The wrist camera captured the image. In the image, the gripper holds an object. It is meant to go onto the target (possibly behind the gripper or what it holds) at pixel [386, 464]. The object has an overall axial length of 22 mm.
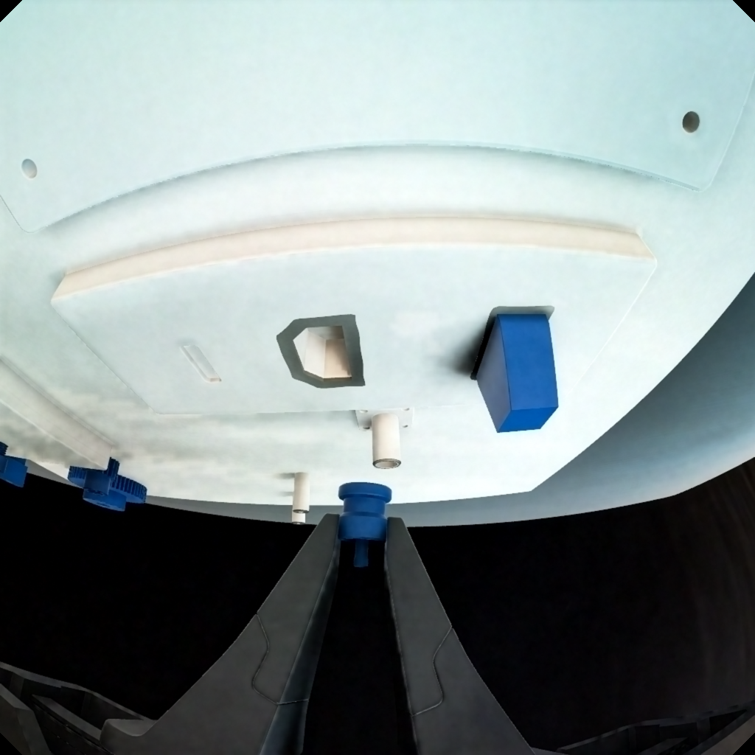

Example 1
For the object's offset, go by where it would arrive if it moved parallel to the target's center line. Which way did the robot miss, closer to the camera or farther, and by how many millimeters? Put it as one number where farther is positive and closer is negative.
-4.1 mm

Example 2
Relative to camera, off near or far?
Near

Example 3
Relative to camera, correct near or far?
Far

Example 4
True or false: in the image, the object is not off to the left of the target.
False

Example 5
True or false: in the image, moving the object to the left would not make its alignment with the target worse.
False

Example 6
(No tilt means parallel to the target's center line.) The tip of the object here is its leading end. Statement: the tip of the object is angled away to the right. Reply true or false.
true

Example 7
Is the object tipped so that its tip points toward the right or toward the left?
Its tip points toward the right.
